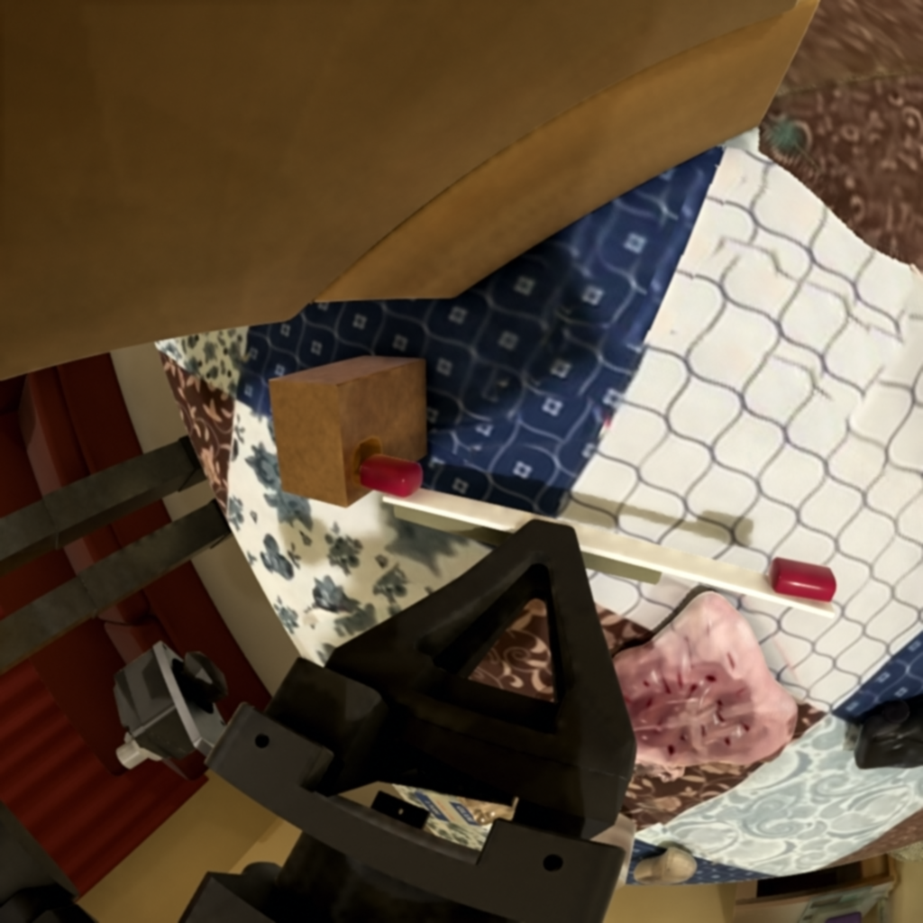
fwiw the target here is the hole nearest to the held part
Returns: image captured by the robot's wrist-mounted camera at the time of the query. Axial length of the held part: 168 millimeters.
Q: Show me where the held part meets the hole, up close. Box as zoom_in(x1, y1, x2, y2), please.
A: zoom_in(280, 400, 490, 610)
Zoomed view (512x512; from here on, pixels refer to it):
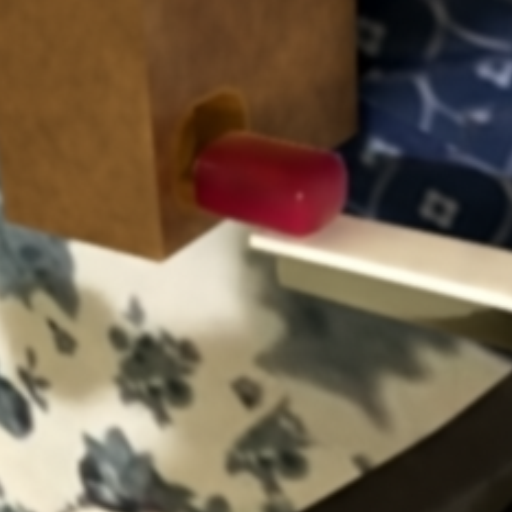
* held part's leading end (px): (213, 168)
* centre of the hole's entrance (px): (212, 150)
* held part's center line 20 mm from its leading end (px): (327, 199)
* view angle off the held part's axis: 58 degrees
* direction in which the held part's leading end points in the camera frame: [-0.91, -0.21, 0.36]
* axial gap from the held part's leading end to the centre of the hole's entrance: 4.1 mm
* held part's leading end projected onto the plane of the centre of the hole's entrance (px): (192, 164)
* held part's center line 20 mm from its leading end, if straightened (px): (328, 191)
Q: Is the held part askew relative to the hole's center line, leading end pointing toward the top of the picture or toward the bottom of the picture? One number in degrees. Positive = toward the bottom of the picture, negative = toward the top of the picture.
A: -3
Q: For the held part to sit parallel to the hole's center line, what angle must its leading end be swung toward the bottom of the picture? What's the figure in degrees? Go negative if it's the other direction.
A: 3
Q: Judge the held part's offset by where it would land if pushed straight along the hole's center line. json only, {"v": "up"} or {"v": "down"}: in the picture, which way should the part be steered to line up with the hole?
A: {"v": "up"}
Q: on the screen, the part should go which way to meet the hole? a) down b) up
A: b
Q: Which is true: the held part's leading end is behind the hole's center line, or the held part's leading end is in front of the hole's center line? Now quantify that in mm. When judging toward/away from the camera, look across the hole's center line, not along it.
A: in front, 4.6 mm
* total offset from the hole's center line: 5.4 mm
